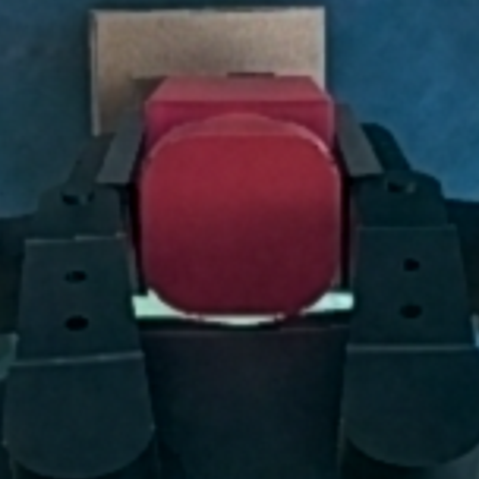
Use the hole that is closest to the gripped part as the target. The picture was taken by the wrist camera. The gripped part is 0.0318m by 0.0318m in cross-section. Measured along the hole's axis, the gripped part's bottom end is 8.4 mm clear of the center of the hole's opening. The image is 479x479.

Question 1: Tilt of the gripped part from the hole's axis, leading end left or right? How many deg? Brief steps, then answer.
Leading end at (239, 147)
50 mm back along its center line: (240, 212)
If it were straight, that would be at (311, 206)
The difference has a component of 69.2 px left
At about 6.26 px/mm, that's 69.2 / 6.26 = 11.1 mm
Its back end leans asin(11.1 / 50) = 13° that way, so its leading end points right
Final answer: 13 degrees right
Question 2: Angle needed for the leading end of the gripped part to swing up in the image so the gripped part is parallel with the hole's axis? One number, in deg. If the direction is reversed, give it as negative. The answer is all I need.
-1
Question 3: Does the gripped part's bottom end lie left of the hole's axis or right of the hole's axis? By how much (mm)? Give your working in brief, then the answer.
Leading end at (239, 147), hole at (207, 145)
Gap along the axis ≈ 8.4 mm
Pushed straight in, it lands at (231, 141)
Its miss has a component of 23.6 px right
Scale that way ≈ 4.31 px/mm
Offset = 23.6 / 4.31 = 5.5 mm
Final answer: 5.5 mm right
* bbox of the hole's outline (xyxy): [133, 71, 278, 217]
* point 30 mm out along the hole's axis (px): (236, 174)
